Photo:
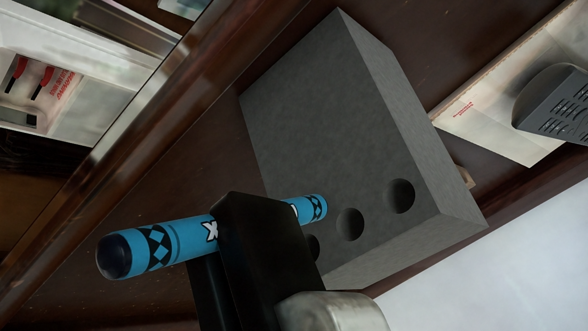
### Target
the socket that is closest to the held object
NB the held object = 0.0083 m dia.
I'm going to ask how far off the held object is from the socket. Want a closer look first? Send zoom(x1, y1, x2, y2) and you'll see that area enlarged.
zoom(260, 130, 390, 260)
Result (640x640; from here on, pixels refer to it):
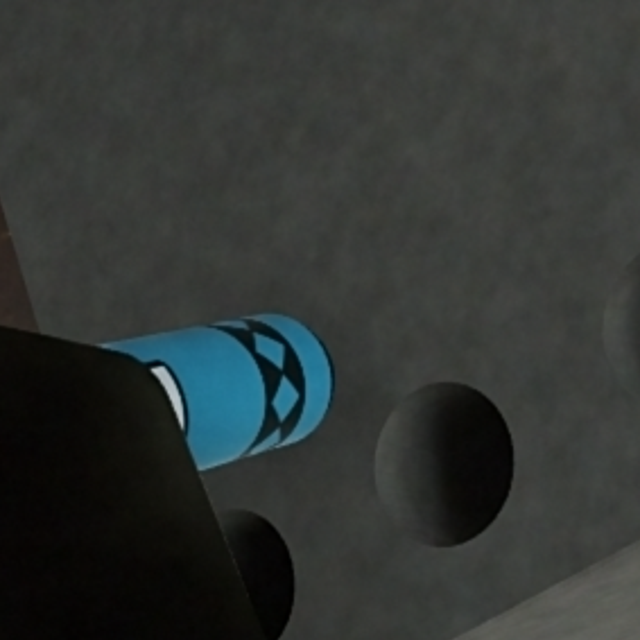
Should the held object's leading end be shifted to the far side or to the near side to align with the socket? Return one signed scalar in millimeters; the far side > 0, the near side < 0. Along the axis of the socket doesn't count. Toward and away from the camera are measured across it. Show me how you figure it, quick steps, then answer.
Leading end at (295, 373), socket at (442, 464)
Gap along the axis ≈ 17.8 mm
Pushed straight in, it lands at (445, 405)
Its miss has a component of 6.9 px to the far side
Scale that way ≈ 11.99 px/mm
Offset = 6.9 / 11.99 = 0.6 mm
So: -0.6
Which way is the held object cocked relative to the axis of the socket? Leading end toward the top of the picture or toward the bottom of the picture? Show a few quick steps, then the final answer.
Leading end at (295, 373)
10 mm back along its center line: (218, 392)
If it were straight, that would be at (197, 353)
The difference has a component of 35.0 px toward the bottom of the picture
At about 16.54 px/mm, that's 35.0 / 16.54 = 2.1 mm
Its rear end leans asin(2.1 / 10) = 12° that way, so its leading end points toward the top of the picture
So: Up
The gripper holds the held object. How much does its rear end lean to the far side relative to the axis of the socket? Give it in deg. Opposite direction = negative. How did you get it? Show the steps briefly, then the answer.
Leading end at (295, 373)
10 mm back along its center line: (218, 392)
If it were straight, that would be at (197, 353)
The difference has a component of 23.6 px to the near side
At about 12.66 px/mm, that's 23.6 / 12.66 = 1.9 mm
Its rear end leans asin(1.9 / 10) = 11° that way, so its leading end points to the far side
So: -11
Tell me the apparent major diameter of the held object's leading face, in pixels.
111 px
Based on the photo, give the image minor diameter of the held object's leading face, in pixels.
97 px
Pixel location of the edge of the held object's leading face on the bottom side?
(290, 428)
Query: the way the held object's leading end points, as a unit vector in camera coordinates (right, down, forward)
[0.52, -0.04, 0.86]
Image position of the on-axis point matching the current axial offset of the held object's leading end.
(290, 437)
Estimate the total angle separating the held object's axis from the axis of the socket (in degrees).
16 degrees
